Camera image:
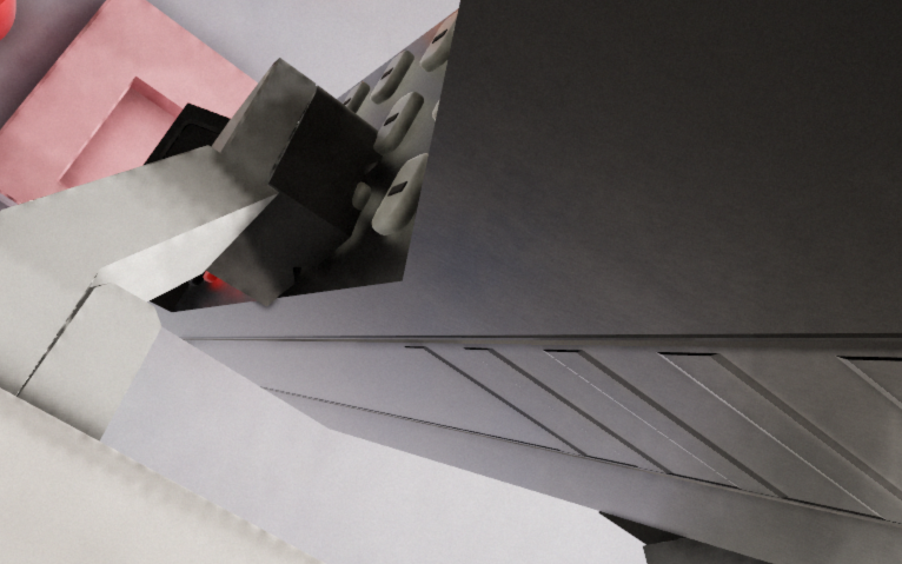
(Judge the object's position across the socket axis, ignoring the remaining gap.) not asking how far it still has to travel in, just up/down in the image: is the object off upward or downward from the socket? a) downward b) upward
a
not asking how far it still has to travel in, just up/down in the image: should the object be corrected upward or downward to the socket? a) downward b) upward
b
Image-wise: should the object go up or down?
Up
